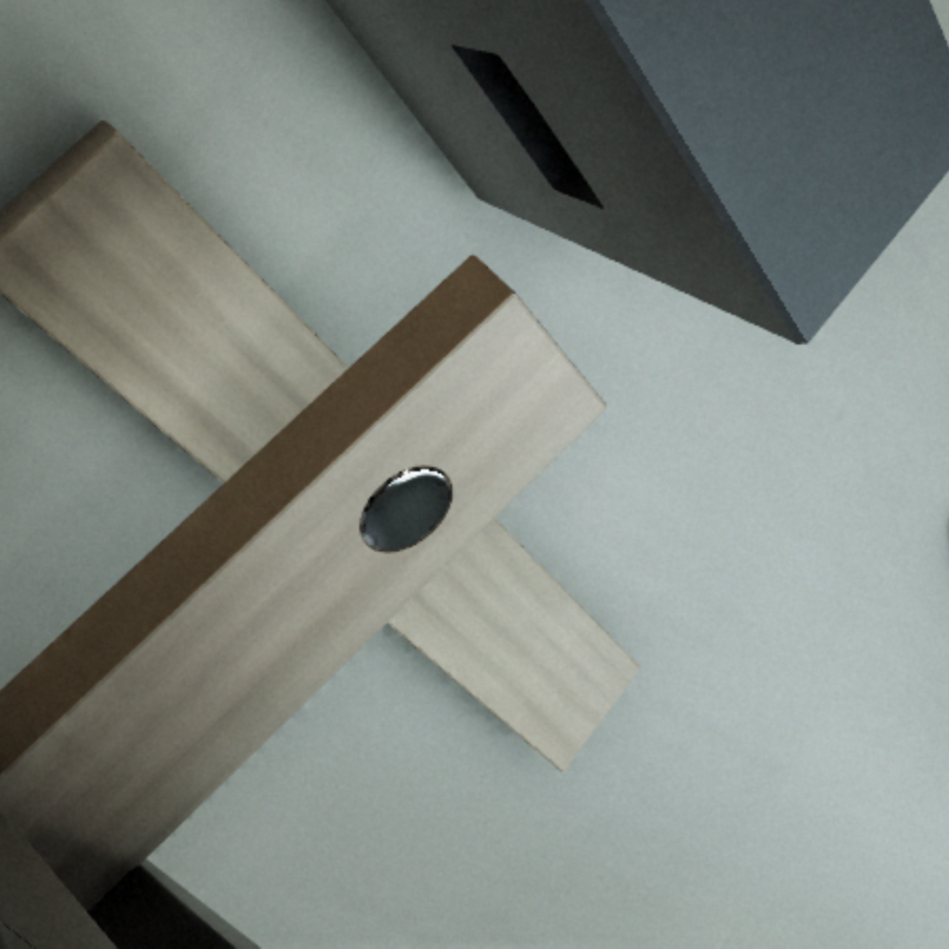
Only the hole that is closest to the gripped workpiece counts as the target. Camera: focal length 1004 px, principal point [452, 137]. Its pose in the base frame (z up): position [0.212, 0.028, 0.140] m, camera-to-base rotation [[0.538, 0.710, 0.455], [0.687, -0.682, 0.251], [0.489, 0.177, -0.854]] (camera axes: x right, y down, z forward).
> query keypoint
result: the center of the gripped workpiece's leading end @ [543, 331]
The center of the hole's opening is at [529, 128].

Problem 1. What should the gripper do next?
Swing the gripped workpiece's tail end 4° right and 7° towards the camera, pivoting on its leading end. Twist it 8° counterclockwise, as seen from its tail end. Shift the gripped workpiece 12.8 mm left and 4.8 mm away from the camera. Then guide it straight in.

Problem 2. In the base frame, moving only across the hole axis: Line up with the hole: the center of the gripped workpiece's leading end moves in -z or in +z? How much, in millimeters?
11.3 mm -z

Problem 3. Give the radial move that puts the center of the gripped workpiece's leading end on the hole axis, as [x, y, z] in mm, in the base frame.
[-7.8, 0.0, -11.3]
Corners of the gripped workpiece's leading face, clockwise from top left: [473, 250], [516, 290], [609, 408], [566, 365]
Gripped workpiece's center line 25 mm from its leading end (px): [313, 550]

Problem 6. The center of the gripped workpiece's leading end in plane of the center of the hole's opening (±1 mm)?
No
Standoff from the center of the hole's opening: 13.5 mm
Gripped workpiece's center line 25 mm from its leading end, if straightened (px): [323, 573]
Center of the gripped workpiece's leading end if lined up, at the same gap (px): [427, 232]
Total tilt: 7°
